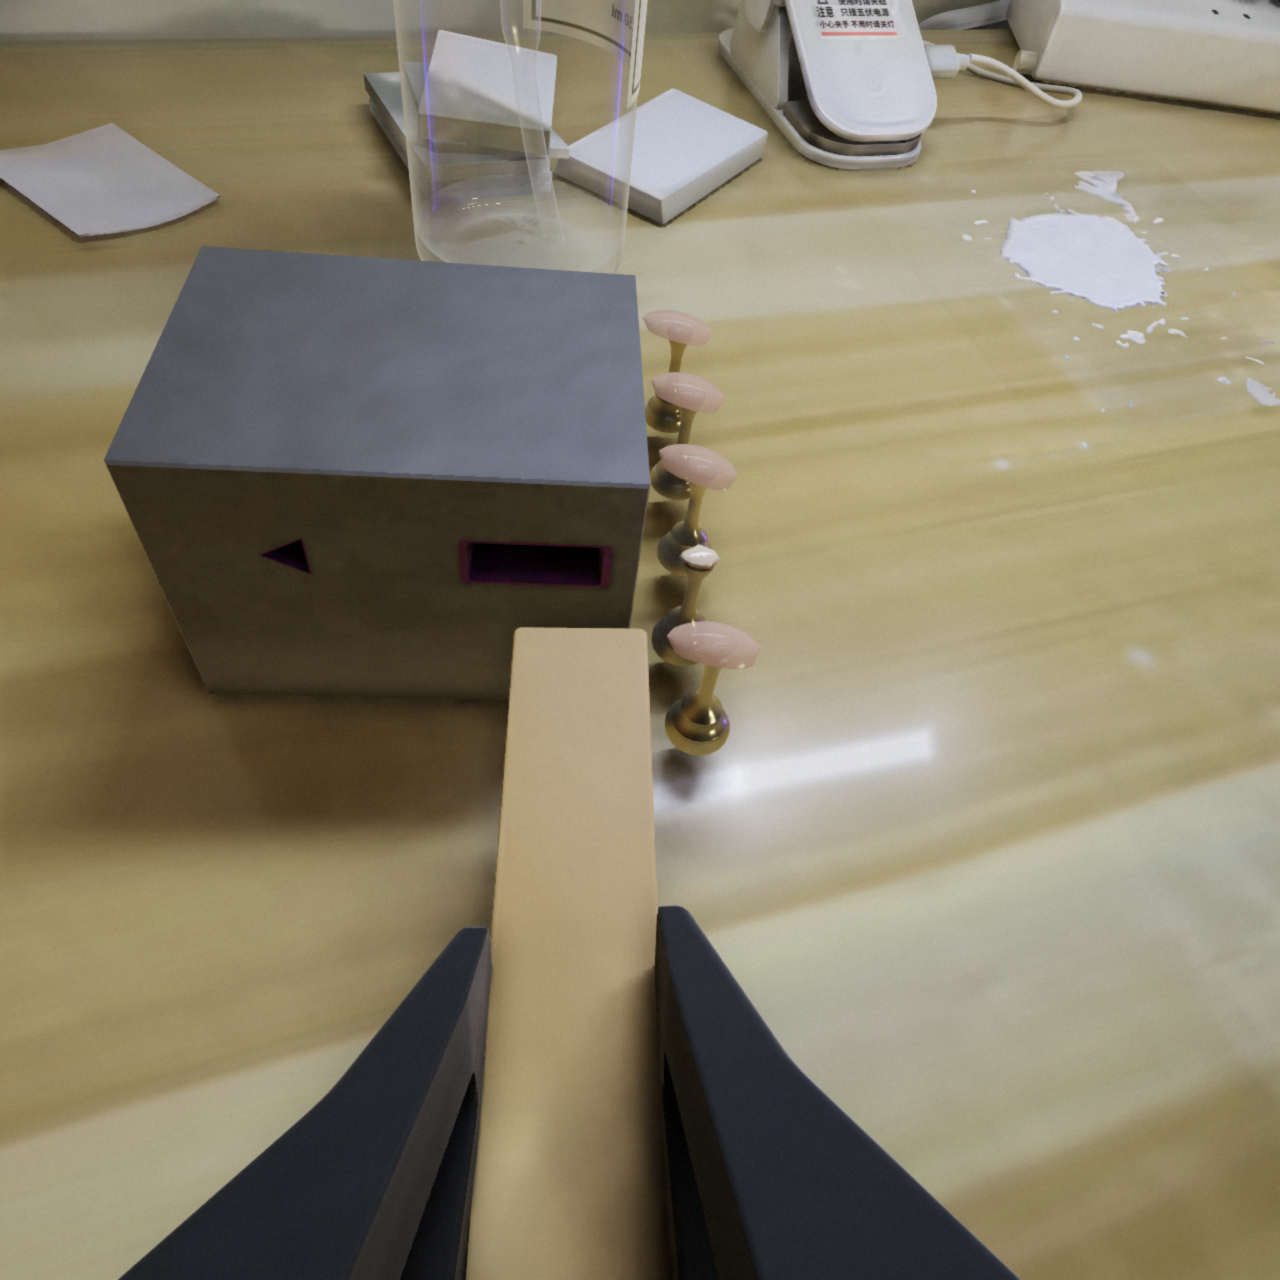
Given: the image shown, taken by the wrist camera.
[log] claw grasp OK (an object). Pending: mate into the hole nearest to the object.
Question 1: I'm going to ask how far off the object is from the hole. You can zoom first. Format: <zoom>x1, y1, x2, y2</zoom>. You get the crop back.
<zoom>340, 420, 1020, 1100</zoom>
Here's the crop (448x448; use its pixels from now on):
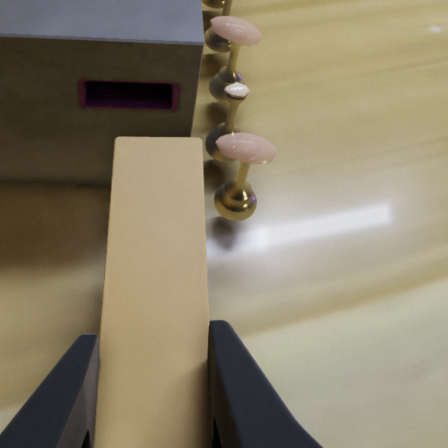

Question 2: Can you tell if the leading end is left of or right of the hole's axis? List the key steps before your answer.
Leading end at (158, 146), hole at (128, 95)
Gap along the axis ≈ 11.8 mm
Pushed straight in, it lands at (158, 107)
Its miss has a component of 29.7 px right
Scale that way ≈ 4.26 px/mm
Offset = 29.7 / 4.26 = 7.0 mm
Answer: right

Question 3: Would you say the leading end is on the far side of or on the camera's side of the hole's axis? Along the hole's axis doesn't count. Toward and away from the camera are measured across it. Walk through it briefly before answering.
Leading end at (158, 146), hole at (128, 95)
Gap along the axis ≈ 11.8 mm
Pushed straight in, it lands at (158, 107)
Its miss has a component of 11.5 px away from the camera
Scale that way ≈ 2.85 px/mm
Offset = 11.5 / 2.85 = 4.0 mm
Answer: far side

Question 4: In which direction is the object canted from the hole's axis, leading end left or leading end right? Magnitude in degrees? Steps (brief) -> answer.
Leading end at (158, 146)
50 mm back along its center line: (154, 366)
If it were straight, that would be at (159, 368)
The difference has a component of 5.4 px left
At about 5.65 px/mm, that's 5.4 / 5.65 = 1.0 mm
Its rear end leans asin(1.0 / 50) = 1° that way, so its leading end points right
Answer: right, 1 deg

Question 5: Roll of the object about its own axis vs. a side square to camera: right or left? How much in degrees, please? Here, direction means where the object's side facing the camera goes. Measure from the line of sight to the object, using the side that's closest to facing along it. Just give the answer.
left, 1 deg

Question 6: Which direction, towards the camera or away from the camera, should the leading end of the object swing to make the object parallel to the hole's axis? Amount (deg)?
towards, 1 deg

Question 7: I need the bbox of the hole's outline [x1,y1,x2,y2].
[83, 80, 174, 109]

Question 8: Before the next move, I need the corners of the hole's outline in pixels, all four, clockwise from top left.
(83, 80), (174, 84), (171, 109), (84, 106)

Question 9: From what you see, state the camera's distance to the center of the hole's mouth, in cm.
14.6 cm

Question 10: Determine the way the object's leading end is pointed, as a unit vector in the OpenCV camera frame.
[-0.02, -0.78, 0.63]

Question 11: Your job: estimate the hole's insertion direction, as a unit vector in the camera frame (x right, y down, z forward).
[-0.04, -0.79, 0.62]

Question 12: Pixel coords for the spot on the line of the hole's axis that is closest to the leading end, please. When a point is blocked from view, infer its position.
(127, 134)
